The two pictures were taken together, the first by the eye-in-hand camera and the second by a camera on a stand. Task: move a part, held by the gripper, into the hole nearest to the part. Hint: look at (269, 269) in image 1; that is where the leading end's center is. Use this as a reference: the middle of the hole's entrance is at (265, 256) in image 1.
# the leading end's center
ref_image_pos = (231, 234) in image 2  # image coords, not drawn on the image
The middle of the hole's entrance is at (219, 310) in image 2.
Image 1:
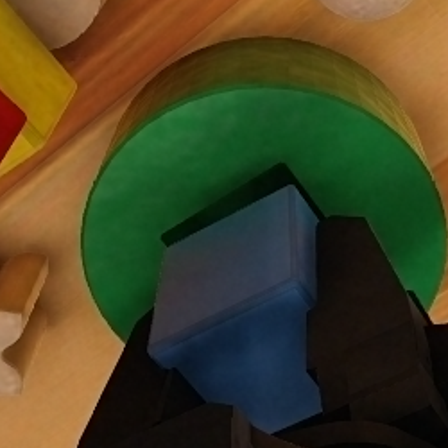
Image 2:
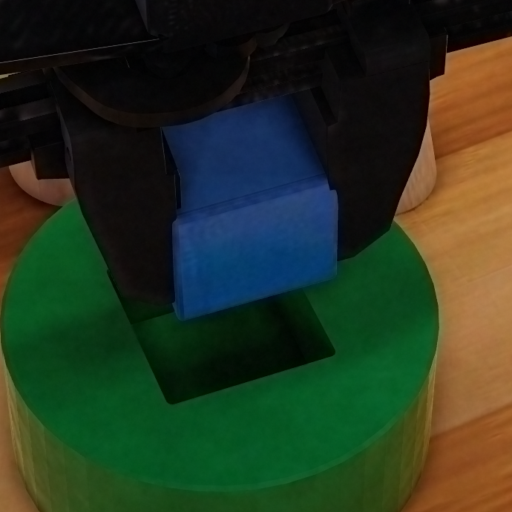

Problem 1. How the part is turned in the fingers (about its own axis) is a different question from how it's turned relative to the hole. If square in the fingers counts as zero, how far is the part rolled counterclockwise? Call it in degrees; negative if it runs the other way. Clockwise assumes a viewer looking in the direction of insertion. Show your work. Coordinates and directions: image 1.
Across its leading end, its midline runs from (207, 300) to (333, 238)
Square in the fingers, that would run from (207, 299) to (333, 238)
So it's rolled about 1° counterclockwise
=> 1

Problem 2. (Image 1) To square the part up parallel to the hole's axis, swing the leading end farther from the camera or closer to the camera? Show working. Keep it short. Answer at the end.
Leading end at (269, 269)
20 mm back along its center line: (269, 341)
If it were straight, that would be at (268, 333)
The difference has a component of 8.9 px farther from the camera
At about 4.71 px/mm, that's 8.9 / 4.71 = 1.9 mm
Its tail end leans asin(1.9 / 20) = 5° that way, so its leading end points closer to the camera
=> farther

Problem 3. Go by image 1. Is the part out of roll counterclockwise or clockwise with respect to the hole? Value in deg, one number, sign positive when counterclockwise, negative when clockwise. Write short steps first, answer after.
Across its leading end, its midline runs from (207, 300) to (333, 238)
Matched to the hole, that would run from (209, 302) to (331, 235)
So it's rolled about 3° clockwise
=> -3

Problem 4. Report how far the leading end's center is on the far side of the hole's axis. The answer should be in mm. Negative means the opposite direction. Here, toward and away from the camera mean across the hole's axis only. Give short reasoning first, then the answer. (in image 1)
Image 1: leading end at (269, 269), hole at (265, 256)
Image 2: leading end at (231, 234), hole at (219, 310)
Let g be the gap along the axis, d the offset away from image 1's camera, and s the offset to the right in image 1
s ≈ 0.8 mm
In image 1 it looks 2.5 mm out along the axis: 0.53 g + 0.85 d = 2.5
In image 2 it looks 13.4 mm out along the axis: 0.65 g - 0.74 d - 0.2 s = 13.4
Solving: g = 14.2 mm, d = -5.9 mm
=> -5.9
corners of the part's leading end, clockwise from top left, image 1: (162, 246), (292, 180), (371, 291), (248, 349)
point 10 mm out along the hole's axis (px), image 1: (265, 283)
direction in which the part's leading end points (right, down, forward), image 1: [-0.04, -0.50, 0.87]
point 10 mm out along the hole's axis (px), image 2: (218, 273)
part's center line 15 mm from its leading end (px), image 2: (229, 181)
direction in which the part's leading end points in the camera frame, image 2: [0.03, 0.62, 0.78]
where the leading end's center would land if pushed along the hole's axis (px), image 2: (231, 287)
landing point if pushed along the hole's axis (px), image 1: (269, 232)
